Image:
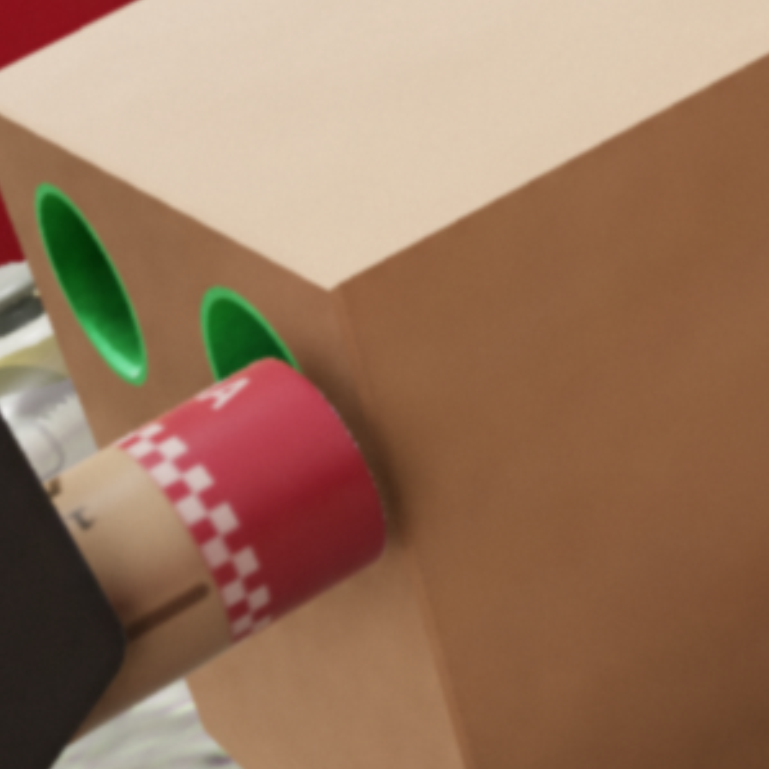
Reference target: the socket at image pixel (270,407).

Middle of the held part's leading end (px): [337, 449]
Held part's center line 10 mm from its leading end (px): [198, 531]
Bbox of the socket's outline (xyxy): [207, 299, 336, 513]
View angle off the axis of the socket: 72°
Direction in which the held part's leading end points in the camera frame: [0.86, -0.50, 0.12]
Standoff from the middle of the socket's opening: 1.4 mm
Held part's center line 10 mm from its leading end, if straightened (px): [196, 527]
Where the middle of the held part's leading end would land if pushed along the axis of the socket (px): [357, 439]
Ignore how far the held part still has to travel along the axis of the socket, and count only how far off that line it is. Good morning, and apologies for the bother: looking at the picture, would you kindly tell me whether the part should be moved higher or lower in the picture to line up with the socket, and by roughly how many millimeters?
Higher, by 4.4 mm
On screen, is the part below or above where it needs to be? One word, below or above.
below
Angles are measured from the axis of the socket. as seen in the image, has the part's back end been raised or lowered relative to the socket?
it's been lowered.
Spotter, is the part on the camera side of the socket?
Yes
